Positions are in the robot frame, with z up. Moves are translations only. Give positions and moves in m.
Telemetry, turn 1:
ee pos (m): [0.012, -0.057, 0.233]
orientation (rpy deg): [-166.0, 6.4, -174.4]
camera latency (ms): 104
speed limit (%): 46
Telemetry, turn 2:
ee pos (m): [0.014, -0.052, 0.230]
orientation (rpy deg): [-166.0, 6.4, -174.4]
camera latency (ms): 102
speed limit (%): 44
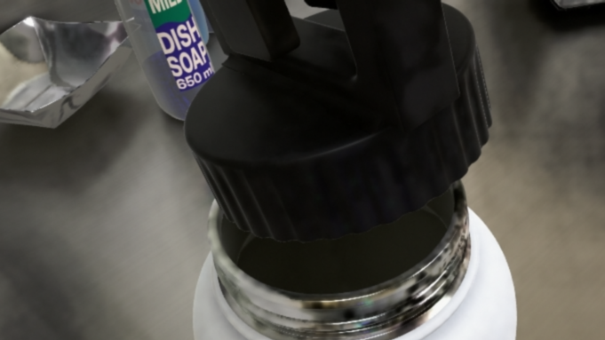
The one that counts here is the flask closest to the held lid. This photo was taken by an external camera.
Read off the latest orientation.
[-166.0, 6.4, -174.4]
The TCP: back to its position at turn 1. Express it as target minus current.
[-0.002, -0.005, 0.003]
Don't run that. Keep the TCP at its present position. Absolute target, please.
[0.014, -0.052, 0.230]
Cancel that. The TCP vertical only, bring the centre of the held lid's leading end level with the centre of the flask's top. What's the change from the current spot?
[0.000, 0.000, -0.008]
